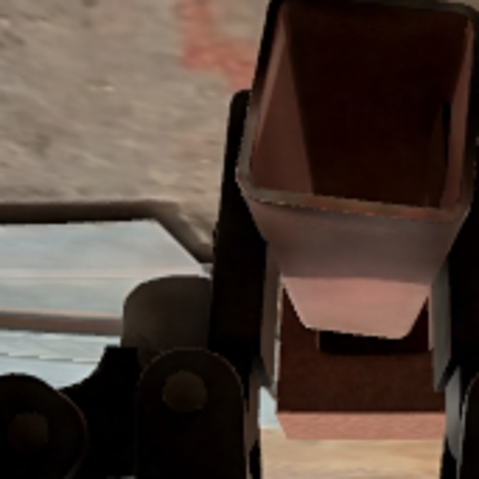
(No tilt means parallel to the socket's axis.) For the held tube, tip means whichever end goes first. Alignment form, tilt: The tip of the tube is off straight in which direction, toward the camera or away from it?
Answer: The tip is off straight by 10° away from the camera.

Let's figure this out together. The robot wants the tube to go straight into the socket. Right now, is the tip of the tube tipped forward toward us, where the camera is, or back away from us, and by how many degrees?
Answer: Back away from us, 10 degrees.

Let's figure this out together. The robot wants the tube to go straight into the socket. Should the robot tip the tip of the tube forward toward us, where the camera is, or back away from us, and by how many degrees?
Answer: Forward toward us, 10 degrees.

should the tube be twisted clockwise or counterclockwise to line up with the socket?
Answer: counterclockwise

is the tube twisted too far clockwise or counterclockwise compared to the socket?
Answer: clockwise

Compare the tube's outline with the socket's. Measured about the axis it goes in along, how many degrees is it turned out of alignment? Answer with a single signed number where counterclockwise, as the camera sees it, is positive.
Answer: -7 degrees

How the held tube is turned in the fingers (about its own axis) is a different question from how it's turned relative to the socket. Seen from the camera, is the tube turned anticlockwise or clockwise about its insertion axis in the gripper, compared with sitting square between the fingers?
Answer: Clockwise

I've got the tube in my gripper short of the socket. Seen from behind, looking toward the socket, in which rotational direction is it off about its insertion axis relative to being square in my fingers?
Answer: Clockwise

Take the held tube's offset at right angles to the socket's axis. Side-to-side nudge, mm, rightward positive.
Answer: 3.2 mm
